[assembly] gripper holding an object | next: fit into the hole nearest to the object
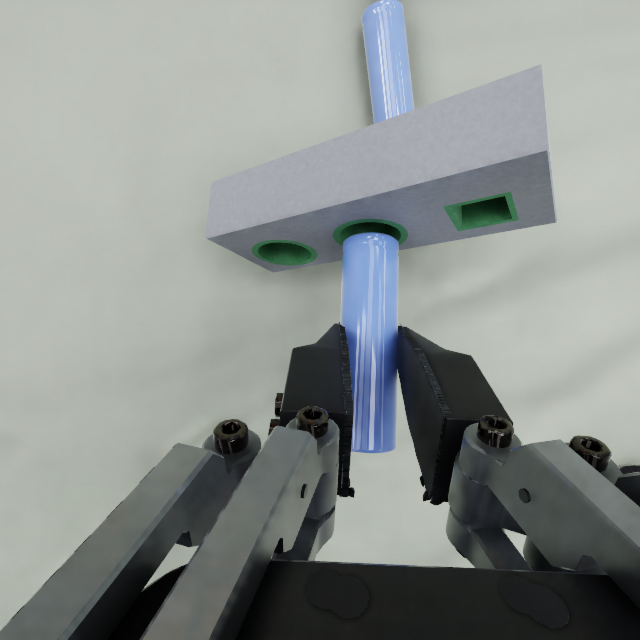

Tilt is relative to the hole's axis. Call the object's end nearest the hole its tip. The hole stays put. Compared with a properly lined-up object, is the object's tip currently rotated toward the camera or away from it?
The tip is rotated 4° toward the camera.
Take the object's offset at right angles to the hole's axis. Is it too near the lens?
Yes
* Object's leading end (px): [370, 241]
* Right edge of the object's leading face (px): [398, 241]
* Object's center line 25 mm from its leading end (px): [369, 317]
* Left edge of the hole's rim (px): [339, 236]
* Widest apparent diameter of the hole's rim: 61 px
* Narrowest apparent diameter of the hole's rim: 26 px
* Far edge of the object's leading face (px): [370, 250]
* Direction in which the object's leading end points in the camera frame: [0.04, -0.99, 0.16]
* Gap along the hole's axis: 3 mm
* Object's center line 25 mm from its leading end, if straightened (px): [368, 316]
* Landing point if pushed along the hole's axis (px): [370, 233]
